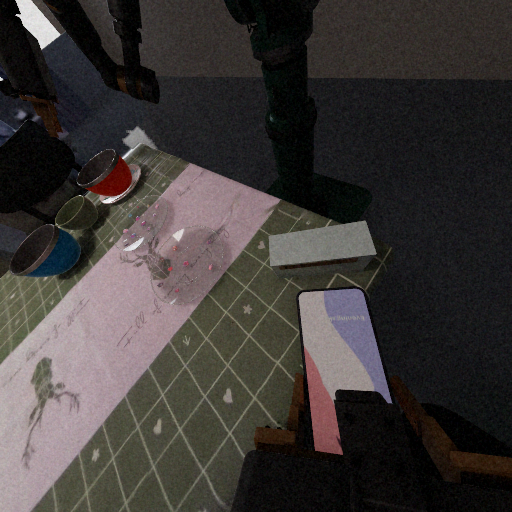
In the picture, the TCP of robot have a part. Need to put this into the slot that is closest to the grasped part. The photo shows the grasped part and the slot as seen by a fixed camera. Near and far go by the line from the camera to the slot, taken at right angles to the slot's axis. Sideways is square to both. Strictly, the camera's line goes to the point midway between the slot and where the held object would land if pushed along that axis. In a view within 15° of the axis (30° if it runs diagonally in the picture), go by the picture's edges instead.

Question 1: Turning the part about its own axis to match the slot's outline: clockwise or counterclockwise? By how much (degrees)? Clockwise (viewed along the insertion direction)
clockwise, 1°
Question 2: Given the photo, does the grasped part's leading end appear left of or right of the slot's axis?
right
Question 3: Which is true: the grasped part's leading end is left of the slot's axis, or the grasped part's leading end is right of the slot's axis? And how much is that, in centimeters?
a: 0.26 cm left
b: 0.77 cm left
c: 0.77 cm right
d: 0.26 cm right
c
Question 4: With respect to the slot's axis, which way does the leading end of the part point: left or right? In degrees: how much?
0°
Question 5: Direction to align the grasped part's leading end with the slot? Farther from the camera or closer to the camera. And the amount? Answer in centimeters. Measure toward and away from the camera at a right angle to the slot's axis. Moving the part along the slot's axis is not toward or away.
Hard to tell from this view: probably between 1.10 cm closer and 0.40 cm farther. A closer look or another angle would help.
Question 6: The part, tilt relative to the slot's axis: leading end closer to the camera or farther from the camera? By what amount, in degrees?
0°
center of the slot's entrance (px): (316, 264)
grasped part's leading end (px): (327, 288)
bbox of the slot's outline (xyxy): [284, 258, 351, 269]
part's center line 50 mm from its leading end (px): (336, 338)
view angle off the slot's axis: 70°
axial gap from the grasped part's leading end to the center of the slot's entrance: 2.75 cm
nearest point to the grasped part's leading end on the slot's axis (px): (320, 287)
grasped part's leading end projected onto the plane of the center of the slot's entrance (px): (323, 265)
